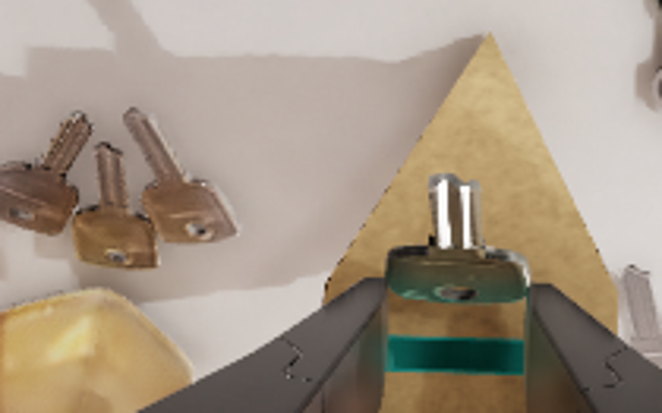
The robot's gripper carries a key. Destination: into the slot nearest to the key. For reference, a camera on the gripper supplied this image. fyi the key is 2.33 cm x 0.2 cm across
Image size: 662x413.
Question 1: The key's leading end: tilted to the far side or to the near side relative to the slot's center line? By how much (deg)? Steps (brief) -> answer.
Leading end at (459, 299)
30 mm back along its center line: (453, 228)
If it were straight, that would be at (450, 179)
The difference has a component of 44.2 px to the near side
At about 5.21 px/mm, that's 44.2 / 5.21 = 8.5 mm
Its back end leans asin(8.5 / 30) = 16° that way, so its leading end points to the far side
Answer: far side, 16°

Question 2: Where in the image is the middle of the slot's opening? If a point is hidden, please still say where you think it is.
(464, 355)

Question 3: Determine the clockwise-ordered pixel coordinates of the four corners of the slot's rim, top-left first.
(388, 338), (544, 343), (543, 372), (384, 367)

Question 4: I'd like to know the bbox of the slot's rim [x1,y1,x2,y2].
[384, 338, 544, 372]

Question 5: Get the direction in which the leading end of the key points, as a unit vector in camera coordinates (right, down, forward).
[0.02, 0.31, 0.95]

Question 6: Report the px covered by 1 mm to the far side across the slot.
4.8

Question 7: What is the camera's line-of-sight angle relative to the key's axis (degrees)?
20°

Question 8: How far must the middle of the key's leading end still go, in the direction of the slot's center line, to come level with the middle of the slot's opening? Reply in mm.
13.6 mm

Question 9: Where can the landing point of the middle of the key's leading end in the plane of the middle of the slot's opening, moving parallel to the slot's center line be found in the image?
(463, 345)
